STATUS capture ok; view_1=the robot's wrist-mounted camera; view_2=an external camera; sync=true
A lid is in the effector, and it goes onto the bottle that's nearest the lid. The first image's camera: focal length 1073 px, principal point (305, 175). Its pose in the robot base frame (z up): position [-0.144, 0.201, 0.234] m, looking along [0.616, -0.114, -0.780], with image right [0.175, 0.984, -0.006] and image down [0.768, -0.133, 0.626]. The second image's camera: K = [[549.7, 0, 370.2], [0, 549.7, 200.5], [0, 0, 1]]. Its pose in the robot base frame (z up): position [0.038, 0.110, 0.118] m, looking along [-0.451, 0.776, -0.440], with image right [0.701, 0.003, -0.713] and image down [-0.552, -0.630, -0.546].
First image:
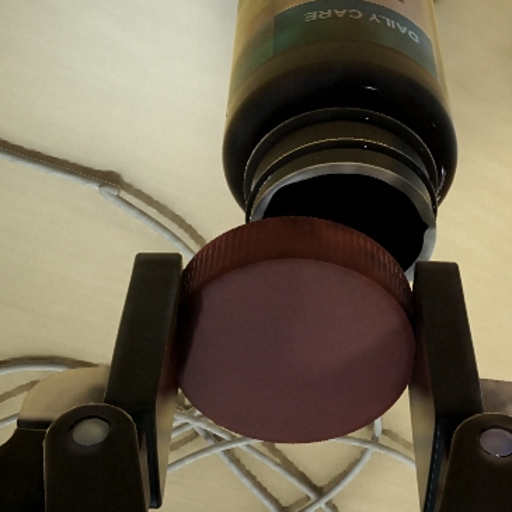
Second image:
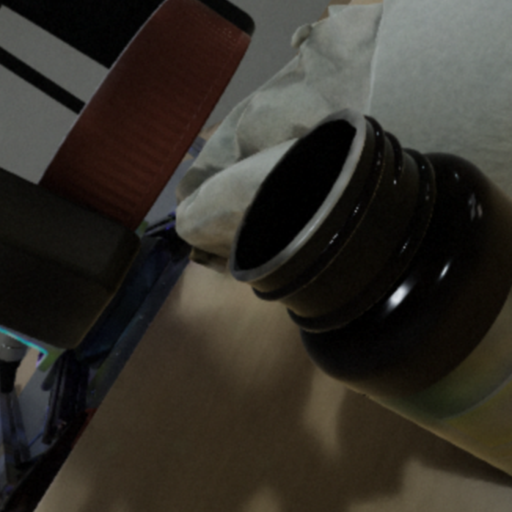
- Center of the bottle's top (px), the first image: (342, 239)
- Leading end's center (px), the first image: (293, 314)
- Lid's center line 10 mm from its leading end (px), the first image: (292, 354)
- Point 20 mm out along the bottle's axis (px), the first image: (344, 318)
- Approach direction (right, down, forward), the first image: [0.01, -0.63, 0.78]
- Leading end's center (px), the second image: (172, 158)
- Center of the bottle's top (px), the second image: (291, 189)
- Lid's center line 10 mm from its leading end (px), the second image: (105, 119)
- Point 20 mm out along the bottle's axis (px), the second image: (190, 116)
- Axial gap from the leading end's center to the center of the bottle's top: 19.3 mm
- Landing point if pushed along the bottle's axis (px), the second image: (278, 228)
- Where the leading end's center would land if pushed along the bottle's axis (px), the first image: (294, 238)

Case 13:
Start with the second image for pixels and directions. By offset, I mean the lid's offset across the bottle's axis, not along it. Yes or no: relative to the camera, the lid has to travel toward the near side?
No

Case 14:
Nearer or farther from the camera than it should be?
nearer

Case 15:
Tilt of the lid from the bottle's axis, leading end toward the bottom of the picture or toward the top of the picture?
Up

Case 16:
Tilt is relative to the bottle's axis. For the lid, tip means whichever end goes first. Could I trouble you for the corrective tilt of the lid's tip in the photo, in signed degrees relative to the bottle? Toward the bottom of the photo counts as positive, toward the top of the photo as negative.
+4°

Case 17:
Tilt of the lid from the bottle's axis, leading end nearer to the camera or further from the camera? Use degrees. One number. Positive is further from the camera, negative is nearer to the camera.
-5

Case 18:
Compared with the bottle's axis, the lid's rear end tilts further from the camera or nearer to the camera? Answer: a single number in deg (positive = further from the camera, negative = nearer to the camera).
+5

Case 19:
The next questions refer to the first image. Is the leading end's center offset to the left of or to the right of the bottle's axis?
Left

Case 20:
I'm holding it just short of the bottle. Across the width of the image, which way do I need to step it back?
To the right.
